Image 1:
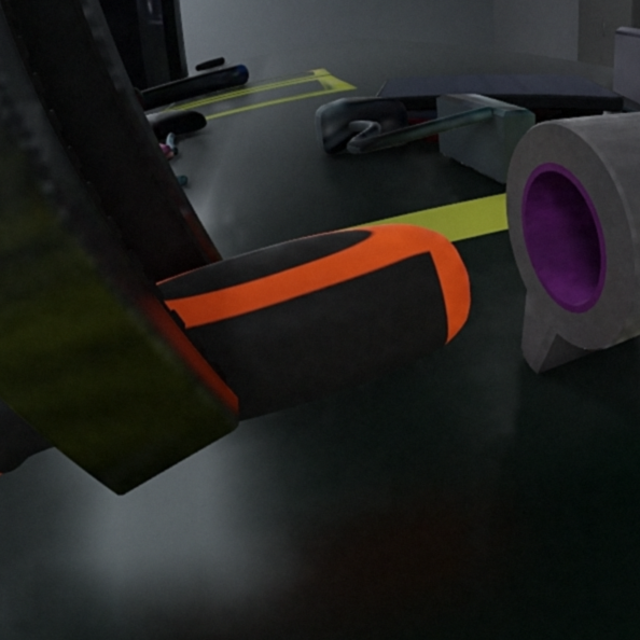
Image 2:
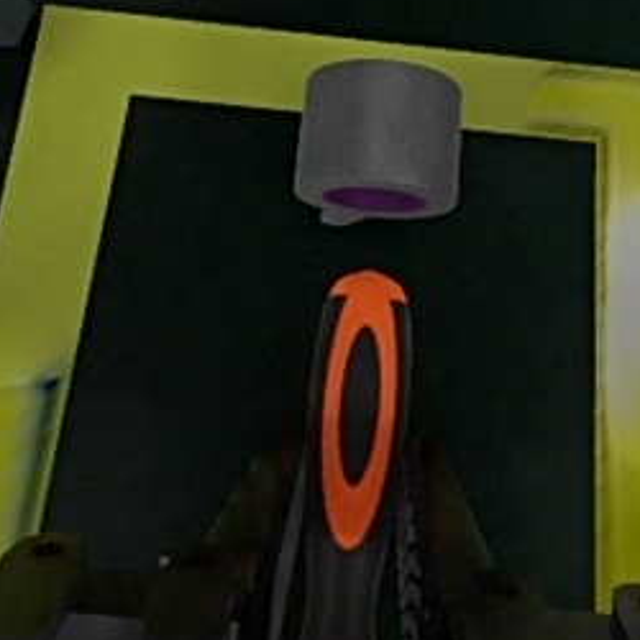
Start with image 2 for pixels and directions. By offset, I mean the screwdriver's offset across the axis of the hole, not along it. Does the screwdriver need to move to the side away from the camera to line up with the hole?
No
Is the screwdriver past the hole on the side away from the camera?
Yes
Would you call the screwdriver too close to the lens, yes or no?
No
